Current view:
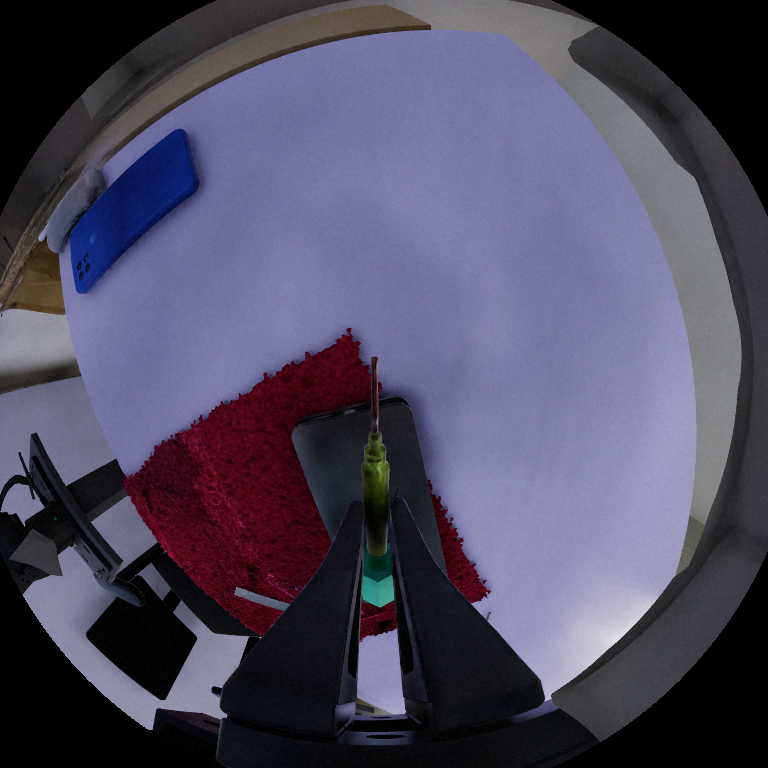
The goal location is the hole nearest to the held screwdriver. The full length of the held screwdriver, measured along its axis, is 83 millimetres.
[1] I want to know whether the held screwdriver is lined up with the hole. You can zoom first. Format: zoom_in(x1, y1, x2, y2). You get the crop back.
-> zoom_in(320, 500, 420, 600)
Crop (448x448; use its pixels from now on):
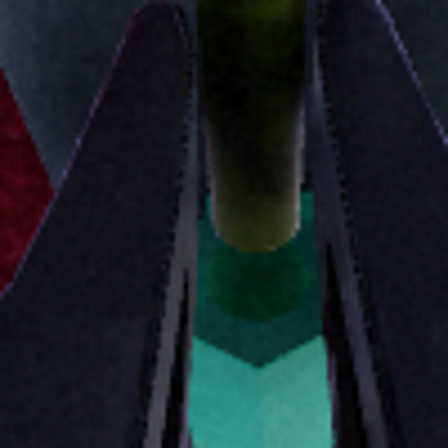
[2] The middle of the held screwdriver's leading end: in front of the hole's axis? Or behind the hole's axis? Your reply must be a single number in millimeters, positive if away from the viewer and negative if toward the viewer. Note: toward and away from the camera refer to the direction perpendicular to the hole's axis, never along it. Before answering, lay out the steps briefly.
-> Leading end at [256, 220], hole at [256, 277]
Gap along the axis ≈ 11.7 mm
Pushed straight in, it lands at [259, 270]
Its miss has a component of 6.7 px away from the viewer
Scale that way ≈ 8.57 px/mm
Offset = 6.7 / 8.57 = 0.8 mm
Final answer: 0.8
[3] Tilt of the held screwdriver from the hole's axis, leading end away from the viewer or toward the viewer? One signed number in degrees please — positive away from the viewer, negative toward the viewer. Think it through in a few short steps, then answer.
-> If it were straight, the held screwdriver would be seen about 27° from end-on
It's seen about 33° from end-on
Its rear end leans 33 - 27 = 6° away from the viewer, so its leading end points toward the viewer
Final answer: -6
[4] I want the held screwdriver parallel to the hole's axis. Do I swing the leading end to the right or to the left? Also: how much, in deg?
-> 1 deg right
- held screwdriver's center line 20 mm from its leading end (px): [253, 92]
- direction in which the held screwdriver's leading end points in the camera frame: [0.00, 0.91, 0.41]
